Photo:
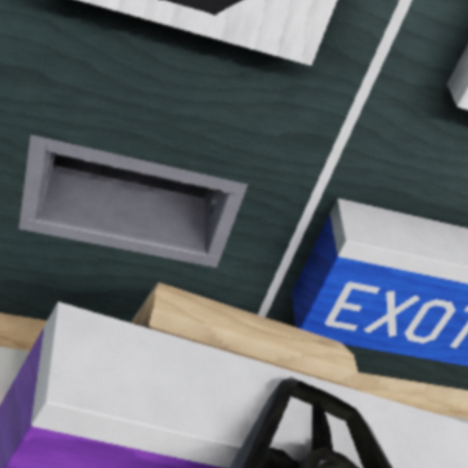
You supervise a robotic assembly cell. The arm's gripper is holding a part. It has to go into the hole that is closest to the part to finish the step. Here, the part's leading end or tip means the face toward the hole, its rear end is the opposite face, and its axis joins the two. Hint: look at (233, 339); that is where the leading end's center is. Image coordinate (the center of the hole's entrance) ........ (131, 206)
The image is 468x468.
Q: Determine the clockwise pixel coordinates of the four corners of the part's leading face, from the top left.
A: (156, 278), (344, 340), (297, 390), (116, 338)

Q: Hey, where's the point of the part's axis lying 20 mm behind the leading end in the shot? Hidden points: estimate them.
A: (243, 432)

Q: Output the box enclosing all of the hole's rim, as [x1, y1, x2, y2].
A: [37, 152, 227, 253]

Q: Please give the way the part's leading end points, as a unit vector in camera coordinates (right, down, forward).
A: [-0.12, -0.70, 0.70]

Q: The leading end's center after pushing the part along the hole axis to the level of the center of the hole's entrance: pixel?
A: (228, 165)

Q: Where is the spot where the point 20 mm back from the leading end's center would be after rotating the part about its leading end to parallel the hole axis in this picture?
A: (236, 432)

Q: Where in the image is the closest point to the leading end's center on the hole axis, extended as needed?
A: (111, 383)

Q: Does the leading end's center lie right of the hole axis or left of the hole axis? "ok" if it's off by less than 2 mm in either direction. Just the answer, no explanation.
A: right

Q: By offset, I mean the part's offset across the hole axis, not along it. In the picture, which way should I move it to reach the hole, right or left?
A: left

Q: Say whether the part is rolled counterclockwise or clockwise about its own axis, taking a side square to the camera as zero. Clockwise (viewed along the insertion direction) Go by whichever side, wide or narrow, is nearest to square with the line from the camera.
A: clockwise

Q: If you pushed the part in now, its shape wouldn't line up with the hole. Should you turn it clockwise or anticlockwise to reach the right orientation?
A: Turn it anticlockwise.

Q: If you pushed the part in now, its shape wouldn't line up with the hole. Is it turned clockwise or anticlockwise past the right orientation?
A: It's turned clockwise past it.

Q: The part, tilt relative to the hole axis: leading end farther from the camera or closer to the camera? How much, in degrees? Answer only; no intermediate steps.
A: 0 degrees

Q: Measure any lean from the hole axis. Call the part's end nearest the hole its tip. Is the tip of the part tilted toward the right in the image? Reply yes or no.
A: no

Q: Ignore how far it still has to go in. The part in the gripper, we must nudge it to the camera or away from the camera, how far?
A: Away from the camera, 14 mm.

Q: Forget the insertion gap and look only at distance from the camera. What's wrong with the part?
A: Too close to the camera.

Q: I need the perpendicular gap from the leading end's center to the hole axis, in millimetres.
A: 26 mm
